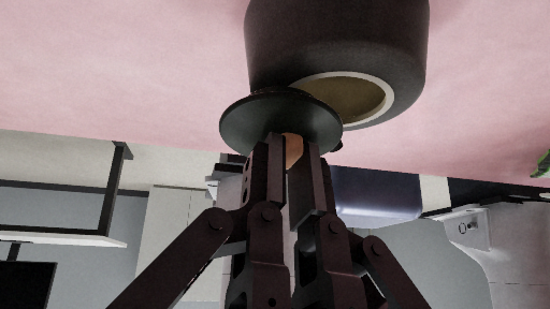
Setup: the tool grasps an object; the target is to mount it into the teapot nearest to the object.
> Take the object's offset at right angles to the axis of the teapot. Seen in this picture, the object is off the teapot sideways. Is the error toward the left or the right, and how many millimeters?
Toward the left, 26.8 mm
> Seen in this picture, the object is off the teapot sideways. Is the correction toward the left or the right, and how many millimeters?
Toward the right, 26.8 mm
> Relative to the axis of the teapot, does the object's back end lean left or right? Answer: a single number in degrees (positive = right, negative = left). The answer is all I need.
0.8
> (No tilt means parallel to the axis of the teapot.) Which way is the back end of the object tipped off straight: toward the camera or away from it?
The back end is tipped toward the camera.
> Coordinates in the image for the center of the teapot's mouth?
[334, 104]
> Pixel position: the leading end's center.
[281, 113]
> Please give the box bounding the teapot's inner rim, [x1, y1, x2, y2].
[284, 76, 386, 125]
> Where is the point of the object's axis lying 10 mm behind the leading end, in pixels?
[280, 130]
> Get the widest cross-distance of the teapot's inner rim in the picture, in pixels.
102 px
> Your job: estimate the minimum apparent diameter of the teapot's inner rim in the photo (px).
48 px
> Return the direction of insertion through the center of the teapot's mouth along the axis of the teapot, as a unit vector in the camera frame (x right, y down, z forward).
[0.04, -0.94, 0.34]
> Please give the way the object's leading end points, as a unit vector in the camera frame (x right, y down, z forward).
[0.04, -0.88, 0.48]
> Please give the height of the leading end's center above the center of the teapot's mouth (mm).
5.9 mm
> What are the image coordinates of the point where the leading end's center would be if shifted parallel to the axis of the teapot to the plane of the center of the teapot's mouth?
[281, 103]
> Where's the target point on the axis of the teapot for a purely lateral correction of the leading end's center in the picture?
[334, 115]
